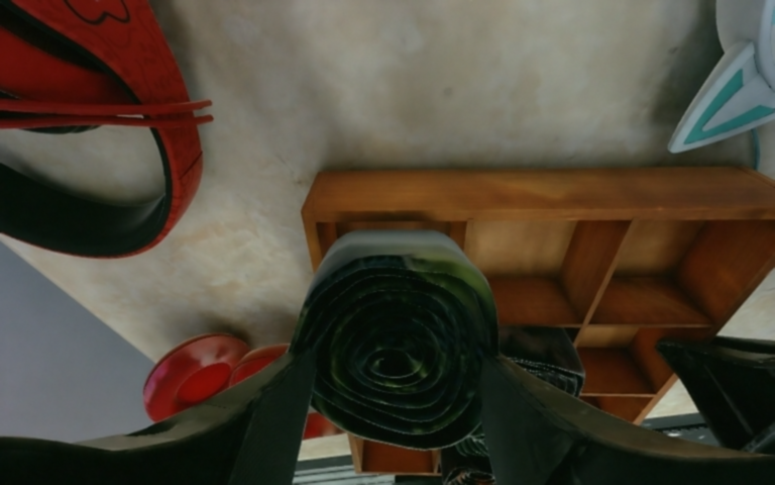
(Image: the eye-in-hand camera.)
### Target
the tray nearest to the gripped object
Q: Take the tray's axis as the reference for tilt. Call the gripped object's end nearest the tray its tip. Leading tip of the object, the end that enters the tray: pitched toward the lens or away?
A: Away
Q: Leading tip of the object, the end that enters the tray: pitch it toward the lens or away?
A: Toward the lens
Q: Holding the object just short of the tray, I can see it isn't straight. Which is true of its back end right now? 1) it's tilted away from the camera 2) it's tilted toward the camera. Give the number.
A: 2
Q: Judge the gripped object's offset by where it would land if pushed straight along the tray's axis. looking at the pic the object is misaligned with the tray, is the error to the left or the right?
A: to the right
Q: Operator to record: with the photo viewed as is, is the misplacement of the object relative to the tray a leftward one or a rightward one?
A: Rightward
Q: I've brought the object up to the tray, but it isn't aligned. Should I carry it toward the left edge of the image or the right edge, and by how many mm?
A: The left edge, 1.6 mm
